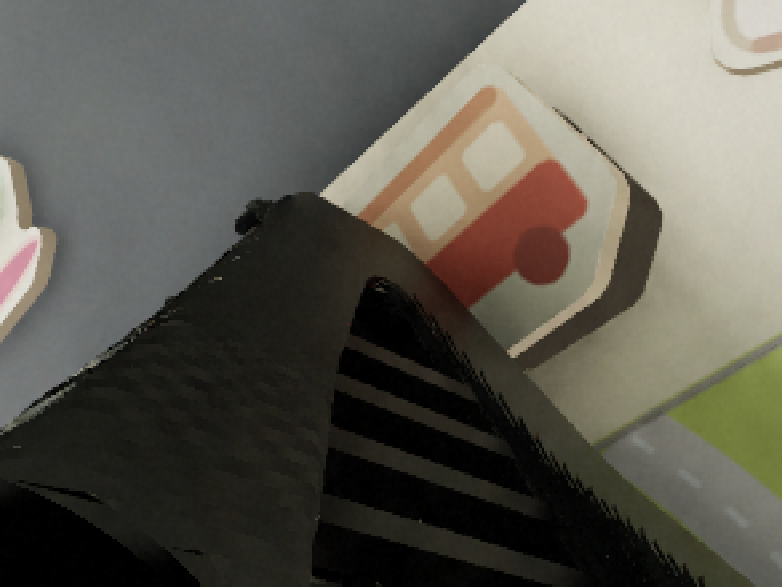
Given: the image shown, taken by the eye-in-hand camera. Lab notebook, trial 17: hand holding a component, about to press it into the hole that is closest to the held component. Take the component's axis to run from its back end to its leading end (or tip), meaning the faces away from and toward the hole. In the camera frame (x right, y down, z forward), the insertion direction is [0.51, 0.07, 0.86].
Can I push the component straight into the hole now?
No. Tilt the component's back end 9° towards the camera, pivoting on its leading end. Then guide it straight in.

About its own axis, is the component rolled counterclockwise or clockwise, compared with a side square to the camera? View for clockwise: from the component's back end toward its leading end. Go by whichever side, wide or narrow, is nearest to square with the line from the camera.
counterclockwise
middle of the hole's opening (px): (427, 314)
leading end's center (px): (387, 313)
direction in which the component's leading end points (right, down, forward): [0.64, 0.07, 0.76]
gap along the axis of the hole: 10.5 mm
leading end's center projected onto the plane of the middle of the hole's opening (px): (424, 313)
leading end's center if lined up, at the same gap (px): (390, 314)
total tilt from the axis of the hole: 9°
